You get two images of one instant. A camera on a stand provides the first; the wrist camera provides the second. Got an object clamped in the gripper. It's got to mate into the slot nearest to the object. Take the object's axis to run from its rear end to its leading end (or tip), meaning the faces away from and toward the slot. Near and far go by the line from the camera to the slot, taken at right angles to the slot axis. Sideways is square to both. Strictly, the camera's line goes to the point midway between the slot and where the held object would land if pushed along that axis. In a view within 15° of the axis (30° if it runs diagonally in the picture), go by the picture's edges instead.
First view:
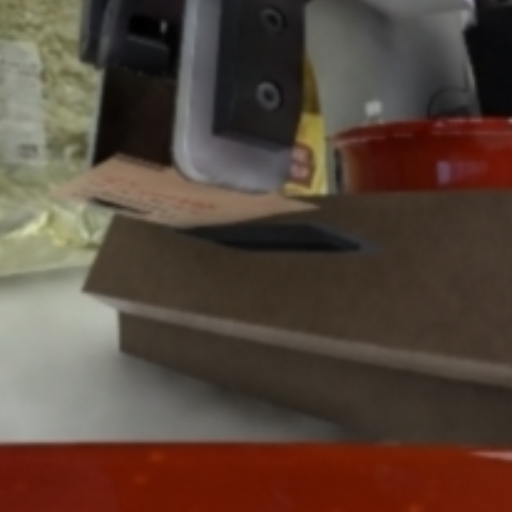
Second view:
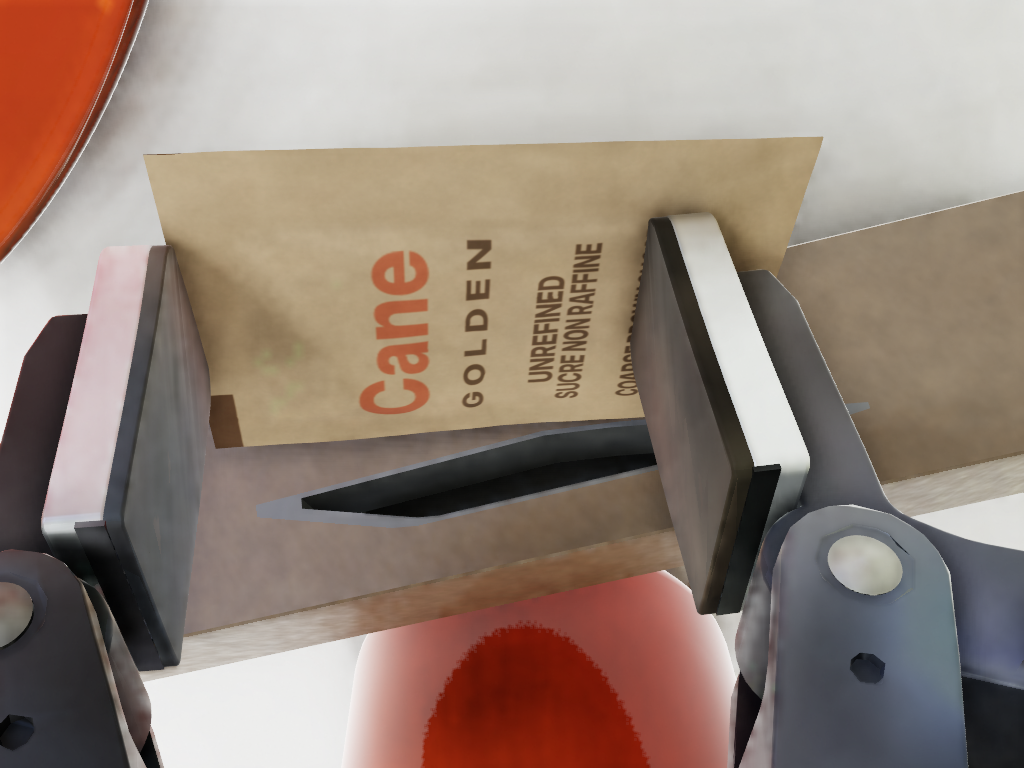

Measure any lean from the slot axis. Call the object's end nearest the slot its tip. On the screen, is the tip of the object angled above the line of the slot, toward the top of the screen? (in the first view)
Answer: Yes

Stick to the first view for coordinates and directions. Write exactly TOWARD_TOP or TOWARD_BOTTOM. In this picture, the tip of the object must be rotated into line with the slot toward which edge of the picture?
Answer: TOWARD_BOTTOM

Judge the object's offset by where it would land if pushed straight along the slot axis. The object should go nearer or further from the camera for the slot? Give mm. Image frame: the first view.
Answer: Further, 6.9 mm.

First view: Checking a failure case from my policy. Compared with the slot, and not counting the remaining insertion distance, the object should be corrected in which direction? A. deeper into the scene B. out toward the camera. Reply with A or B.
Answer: A

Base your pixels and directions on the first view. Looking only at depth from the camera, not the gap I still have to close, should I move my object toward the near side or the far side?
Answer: Toward the far side.

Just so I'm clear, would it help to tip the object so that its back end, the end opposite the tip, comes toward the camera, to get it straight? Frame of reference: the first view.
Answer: Yes
